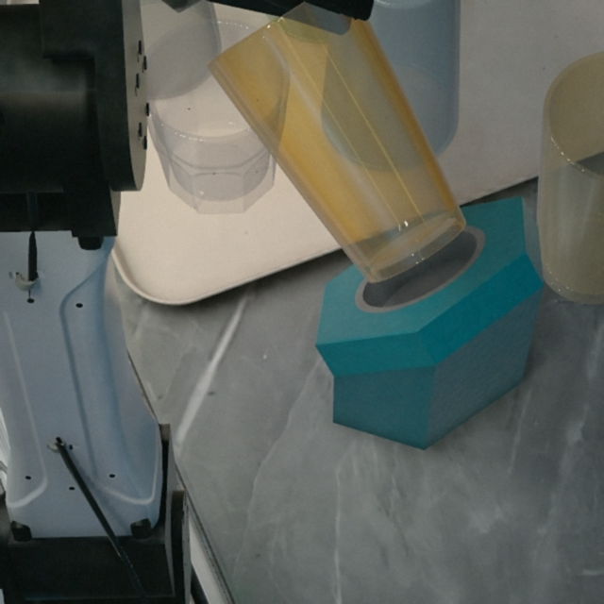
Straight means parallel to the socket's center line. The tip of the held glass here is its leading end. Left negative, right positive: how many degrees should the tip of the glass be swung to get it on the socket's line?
-2°
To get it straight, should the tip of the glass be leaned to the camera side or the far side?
Lean it 13° to the far side.
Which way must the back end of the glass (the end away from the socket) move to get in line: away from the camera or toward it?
Toward it
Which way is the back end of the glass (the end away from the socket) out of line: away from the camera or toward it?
Away from the camera
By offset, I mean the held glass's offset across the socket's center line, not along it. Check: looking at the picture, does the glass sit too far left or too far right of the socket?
Too far right
